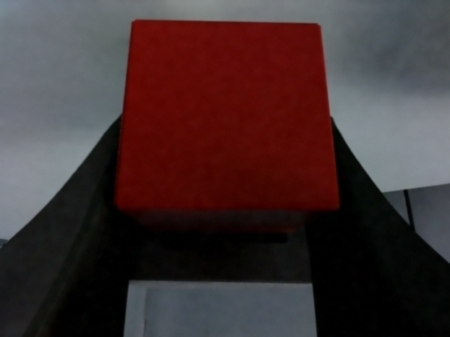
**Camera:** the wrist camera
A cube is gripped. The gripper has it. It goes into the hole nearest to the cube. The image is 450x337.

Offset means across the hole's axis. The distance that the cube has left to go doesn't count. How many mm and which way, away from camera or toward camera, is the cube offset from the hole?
0.8 mm away from the camera.
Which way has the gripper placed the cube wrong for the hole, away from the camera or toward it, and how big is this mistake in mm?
Away from the camera, 0.8 mm.
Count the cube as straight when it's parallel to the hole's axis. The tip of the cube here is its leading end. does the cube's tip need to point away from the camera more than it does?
no
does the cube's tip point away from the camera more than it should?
yes
